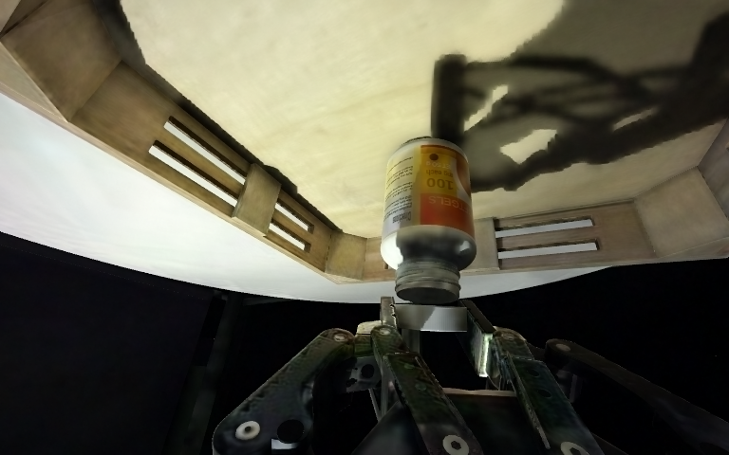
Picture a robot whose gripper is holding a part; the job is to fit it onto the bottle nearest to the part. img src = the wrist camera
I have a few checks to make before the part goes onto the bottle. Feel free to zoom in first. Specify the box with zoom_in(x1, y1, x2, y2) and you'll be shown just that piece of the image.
zoom_in(350, 260, 480, 390)
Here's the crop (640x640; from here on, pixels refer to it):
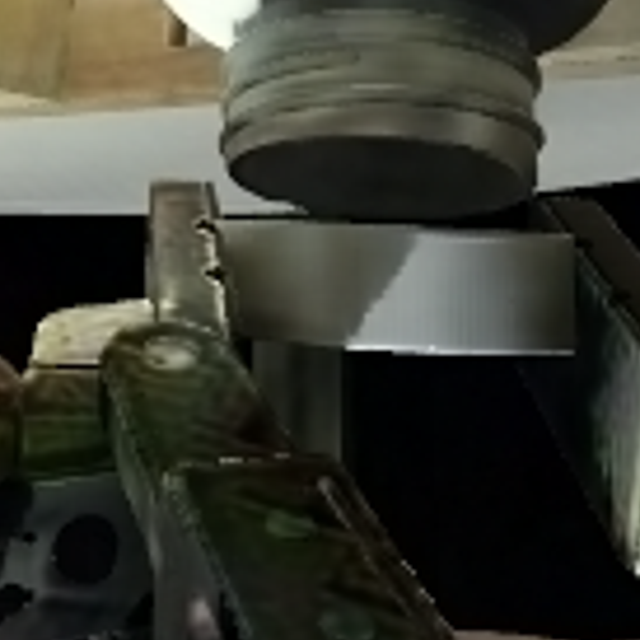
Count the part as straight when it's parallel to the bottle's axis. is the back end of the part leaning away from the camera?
yes
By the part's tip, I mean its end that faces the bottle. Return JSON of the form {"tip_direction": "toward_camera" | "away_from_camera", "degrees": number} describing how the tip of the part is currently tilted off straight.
{"tip_direction": "toward_camera", "degrees": 13}
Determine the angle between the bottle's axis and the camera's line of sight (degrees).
74
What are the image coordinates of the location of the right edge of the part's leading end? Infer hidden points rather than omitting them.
(573, 235)
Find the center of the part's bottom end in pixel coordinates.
(381, 227)
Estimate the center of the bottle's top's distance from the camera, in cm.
16.8 cm
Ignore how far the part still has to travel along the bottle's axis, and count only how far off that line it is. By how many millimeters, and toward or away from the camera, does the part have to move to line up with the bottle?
3.2 mm away from the camera.
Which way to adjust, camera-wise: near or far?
Far.
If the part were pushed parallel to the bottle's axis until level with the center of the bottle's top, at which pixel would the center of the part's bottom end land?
(381, 172)
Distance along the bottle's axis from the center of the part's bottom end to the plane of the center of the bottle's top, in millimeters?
6.0 mm
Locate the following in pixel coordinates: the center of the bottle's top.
(378, 180)
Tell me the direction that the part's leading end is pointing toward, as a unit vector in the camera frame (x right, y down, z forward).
[0.04, -0.96, 0.27]
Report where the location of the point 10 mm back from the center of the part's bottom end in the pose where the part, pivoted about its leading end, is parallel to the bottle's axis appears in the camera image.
(382, 322)
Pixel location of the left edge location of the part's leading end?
(199, 219)
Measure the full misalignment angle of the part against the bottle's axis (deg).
13
